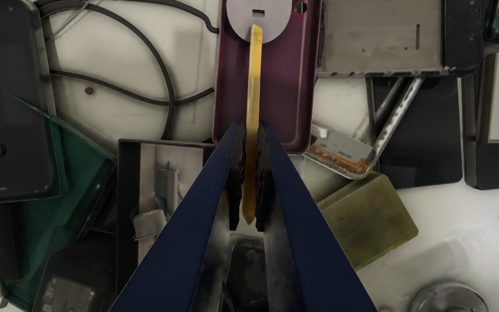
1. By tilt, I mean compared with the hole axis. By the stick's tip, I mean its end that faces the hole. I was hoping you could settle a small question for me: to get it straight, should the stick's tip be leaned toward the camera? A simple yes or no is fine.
No
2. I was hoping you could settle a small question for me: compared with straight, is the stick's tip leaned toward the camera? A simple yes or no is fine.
Yes
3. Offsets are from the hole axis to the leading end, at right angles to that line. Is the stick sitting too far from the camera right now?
Yes
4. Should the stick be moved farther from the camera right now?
No
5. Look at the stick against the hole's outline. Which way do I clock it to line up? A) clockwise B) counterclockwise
B
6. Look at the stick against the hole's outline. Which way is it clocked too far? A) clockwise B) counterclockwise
A
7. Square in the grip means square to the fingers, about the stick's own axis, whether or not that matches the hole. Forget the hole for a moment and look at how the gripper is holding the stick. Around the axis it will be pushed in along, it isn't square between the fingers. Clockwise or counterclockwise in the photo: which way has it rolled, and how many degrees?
clockwise, 19 degrees
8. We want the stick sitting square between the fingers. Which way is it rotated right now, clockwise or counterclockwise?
Right now it's rotated clockwise, by 19°.
